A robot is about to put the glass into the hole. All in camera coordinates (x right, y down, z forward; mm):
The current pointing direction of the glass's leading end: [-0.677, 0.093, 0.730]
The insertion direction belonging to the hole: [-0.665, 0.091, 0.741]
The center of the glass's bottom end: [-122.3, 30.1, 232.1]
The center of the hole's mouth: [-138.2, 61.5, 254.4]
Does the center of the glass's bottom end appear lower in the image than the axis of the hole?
No

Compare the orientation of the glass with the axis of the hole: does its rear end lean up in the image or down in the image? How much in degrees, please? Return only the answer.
0°

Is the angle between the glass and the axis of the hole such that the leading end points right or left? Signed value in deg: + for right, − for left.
-1

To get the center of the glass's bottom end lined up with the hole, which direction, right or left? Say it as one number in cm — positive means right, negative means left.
0.5
